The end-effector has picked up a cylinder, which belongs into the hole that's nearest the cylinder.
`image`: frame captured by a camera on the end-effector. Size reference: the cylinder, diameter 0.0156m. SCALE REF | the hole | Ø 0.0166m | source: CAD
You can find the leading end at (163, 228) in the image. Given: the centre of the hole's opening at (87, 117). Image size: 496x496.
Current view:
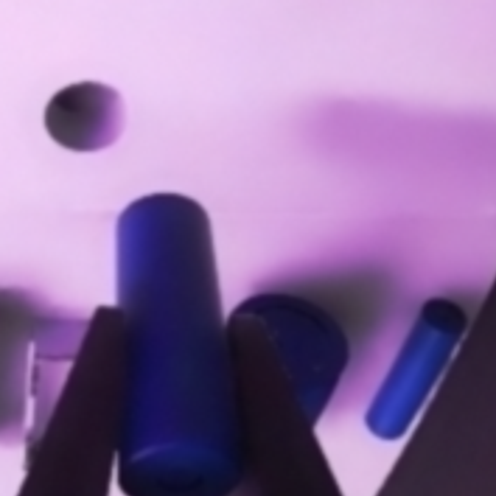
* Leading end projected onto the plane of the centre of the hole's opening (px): (139, 99)
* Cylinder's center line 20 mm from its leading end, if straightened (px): (179, 319)
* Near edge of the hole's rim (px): (81, 82)
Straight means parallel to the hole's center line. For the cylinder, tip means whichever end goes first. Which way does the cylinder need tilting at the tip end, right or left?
Left
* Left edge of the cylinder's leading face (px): (115, 232)
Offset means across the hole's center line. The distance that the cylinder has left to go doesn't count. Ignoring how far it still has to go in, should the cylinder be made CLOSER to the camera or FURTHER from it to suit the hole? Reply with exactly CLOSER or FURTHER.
FURTHER
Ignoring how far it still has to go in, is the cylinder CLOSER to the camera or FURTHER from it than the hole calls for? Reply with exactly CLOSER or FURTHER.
CLOSER
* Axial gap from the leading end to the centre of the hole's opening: 37.4 mm
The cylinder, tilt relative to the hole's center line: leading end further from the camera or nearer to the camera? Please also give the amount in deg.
2° further
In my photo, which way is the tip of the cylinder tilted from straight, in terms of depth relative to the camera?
Away from the camera
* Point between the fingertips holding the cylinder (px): (164, 323)
